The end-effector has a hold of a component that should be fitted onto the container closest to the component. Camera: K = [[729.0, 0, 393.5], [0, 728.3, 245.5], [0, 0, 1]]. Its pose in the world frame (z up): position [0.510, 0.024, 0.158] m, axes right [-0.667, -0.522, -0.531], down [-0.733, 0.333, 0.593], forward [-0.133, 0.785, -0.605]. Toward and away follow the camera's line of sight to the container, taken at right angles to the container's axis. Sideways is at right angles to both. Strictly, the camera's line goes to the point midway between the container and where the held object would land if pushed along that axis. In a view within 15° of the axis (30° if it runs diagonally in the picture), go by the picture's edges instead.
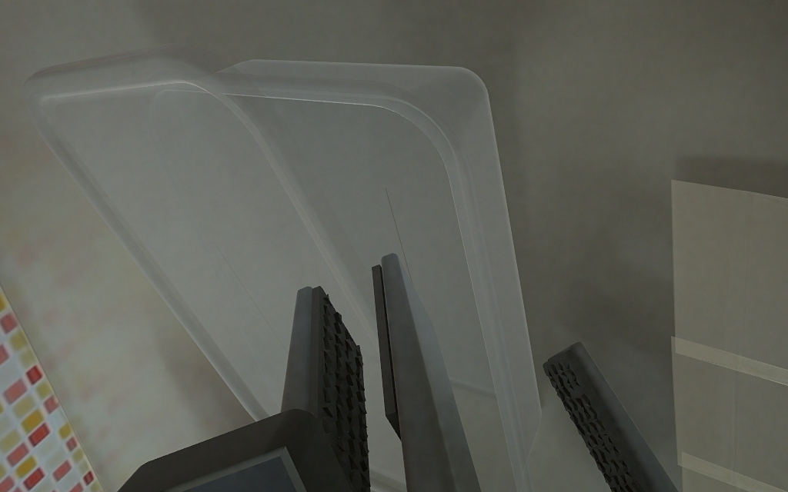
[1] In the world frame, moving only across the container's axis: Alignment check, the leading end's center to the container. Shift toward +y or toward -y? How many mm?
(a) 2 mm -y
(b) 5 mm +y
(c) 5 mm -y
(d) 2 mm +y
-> a
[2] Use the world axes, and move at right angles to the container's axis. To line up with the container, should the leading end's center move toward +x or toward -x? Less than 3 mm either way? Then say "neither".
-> -x
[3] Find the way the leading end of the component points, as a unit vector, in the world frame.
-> [0.01, -0.11, -0.99]
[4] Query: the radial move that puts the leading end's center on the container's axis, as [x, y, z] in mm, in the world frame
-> [-20.0, -1.5, 0.0]
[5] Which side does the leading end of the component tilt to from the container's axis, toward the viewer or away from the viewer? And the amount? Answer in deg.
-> 6° toward
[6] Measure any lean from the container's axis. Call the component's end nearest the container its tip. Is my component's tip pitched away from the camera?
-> No.
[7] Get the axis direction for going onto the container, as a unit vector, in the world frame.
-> [0.00, 0.00, -1.00]
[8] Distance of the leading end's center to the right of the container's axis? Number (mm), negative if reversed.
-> -20
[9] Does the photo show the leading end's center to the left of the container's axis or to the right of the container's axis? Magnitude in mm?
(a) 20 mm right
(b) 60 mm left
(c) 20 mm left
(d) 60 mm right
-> c
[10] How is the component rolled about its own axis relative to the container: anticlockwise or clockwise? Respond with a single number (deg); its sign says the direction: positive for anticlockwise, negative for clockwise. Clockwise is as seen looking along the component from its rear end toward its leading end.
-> 9
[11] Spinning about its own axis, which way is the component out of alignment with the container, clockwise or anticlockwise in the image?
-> It's out anticlockwise.
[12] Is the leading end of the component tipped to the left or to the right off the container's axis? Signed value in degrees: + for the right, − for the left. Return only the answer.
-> 0
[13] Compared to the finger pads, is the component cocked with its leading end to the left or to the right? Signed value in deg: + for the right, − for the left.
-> 43
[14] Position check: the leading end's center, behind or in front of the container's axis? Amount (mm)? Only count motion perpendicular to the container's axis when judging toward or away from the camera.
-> 1 mm in front
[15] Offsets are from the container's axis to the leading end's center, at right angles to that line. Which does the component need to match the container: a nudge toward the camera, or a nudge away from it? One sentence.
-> It needs a nudge away from the camera.
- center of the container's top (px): (341, 321)
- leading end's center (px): (264, 309)
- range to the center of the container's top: 23.6 cm
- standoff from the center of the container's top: 16 mm
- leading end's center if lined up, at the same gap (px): (311, 355)
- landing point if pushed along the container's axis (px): (296, 277)
